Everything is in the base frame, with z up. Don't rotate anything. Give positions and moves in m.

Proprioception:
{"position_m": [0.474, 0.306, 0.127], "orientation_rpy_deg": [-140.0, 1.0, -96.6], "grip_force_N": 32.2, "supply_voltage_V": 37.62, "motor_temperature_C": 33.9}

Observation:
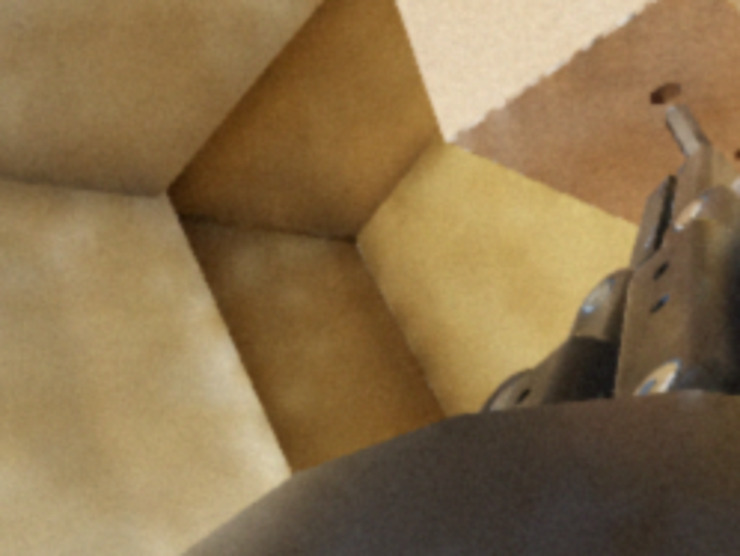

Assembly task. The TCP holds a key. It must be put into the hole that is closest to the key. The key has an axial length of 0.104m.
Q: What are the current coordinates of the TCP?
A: [0.474, 0.306, 0.127]
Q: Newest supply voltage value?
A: 37.62 V
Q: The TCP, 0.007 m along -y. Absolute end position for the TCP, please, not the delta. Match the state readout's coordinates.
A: [0.474, 0.299, 0.127]
